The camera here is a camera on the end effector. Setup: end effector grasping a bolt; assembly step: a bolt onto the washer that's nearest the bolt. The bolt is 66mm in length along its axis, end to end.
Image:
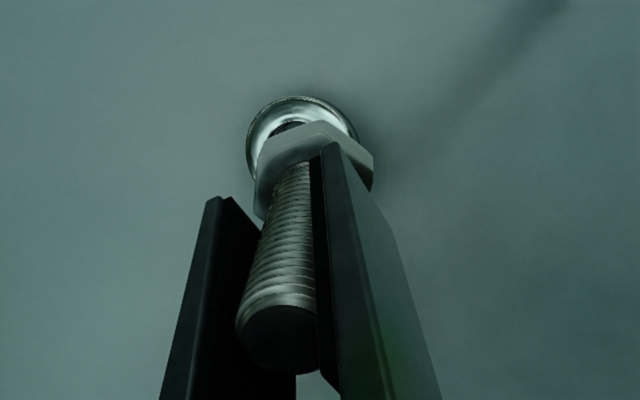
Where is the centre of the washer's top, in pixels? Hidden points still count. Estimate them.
[298, 156]

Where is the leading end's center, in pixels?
[315, 174]

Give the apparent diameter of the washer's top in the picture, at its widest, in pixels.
121 px

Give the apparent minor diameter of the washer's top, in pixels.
109 px

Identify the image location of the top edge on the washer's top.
[298, 95]

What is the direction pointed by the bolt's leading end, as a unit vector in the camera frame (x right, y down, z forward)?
[0.06, -0.47, 0.88]

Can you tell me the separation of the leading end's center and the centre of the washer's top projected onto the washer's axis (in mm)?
15 mm

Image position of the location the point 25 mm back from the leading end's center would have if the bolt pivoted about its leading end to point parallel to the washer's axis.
[280, 203]

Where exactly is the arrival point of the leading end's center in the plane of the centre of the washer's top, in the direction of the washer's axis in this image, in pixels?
[330, 161]

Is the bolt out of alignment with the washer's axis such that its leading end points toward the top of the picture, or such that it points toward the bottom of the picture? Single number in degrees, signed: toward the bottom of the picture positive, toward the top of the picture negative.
-9

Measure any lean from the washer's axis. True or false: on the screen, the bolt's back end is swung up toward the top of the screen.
False

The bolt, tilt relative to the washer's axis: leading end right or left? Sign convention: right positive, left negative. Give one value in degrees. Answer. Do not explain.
-15

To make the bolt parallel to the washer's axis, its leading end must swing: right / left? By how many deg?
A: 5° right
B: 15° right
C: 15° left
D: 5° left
B
